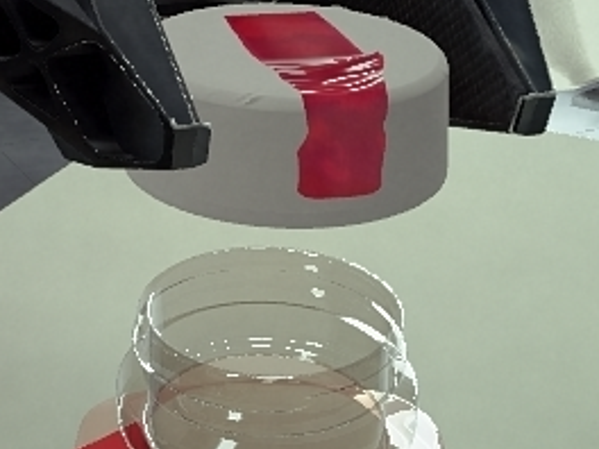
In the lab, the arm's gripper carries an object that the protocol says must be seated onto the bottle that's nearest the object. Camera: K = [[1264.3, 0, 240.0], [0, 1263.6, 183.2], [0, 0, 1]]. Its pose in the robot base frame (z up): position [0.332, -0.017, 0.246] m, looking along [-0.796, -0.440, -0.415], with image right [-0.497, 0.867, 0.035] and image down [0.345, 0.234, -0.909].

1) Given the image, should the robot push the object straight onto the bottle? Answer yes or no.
No. Shift the object 1.6 mm away from the camera. Then guide it straight on.
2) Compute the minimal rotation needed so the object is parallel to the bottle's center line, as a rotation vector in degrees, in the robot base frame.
[0, 0, 0]
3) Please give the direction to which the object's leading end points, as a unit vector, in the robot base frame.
[0.01, 0.00, -1.00]
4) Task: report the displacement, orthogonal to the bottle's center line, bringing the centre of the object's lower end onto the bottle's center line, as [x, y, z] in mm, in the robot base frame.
[-1.1, -1.2, 0.0]
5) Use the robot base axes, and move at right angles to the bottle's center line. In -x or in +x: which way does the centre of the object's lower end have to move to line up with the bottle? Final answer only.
-x
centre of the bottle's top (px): x=271, y=305
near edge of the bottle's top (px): x=267, y=380
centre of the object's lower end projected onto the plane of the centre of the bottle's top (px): x=275, y=312
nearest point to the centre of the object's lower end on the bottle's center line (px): x=279, y=153
